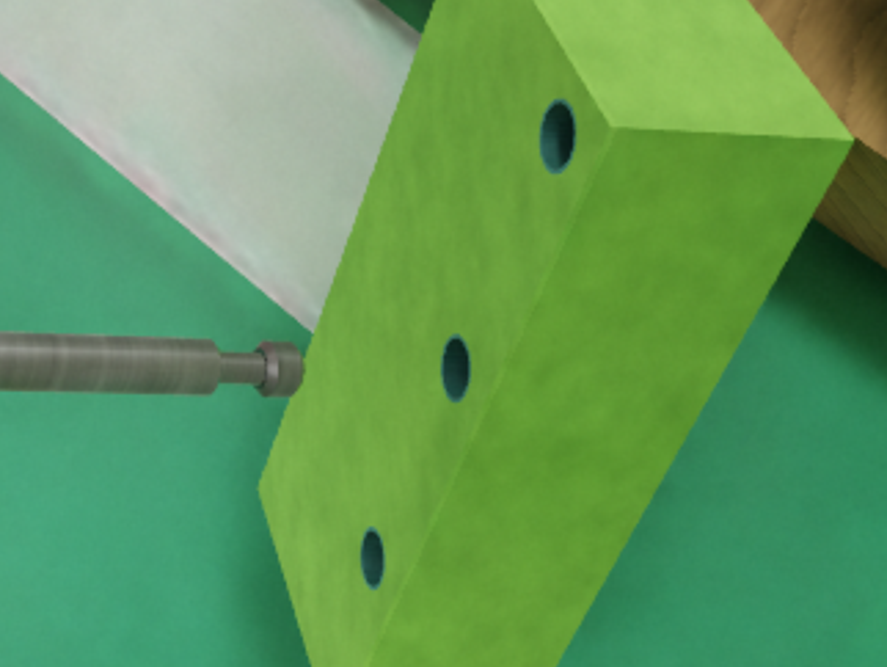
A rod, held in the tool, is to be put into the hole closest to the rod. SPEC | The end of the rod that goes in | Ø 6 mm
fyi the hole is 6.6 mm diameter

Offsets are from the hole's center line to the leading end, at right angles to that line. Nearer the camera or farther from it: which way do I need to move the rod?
Farther from it.

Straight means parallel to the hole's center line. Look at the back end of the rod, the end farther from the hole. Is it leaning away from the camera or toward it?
Toward it

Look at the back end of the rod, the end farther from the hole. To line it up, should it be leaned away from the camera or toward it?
Away

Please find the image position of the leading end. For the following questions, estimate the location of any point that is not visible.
(294, 369)

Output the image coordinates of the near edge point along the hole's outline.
(469, 368)

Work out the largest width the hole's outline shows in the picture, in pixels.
61

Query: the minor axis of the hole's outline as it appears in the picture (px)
27

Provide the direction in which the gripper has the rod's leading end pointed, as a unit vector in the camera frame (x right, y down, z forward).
[0.95, 0.05, 0.32]

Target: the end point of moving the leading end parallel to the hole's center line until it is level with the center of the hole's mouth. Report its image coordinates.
(461, 373)

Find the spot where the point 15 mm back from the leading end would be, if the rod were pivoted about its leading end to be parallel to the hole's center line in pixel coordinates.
(158, 366)
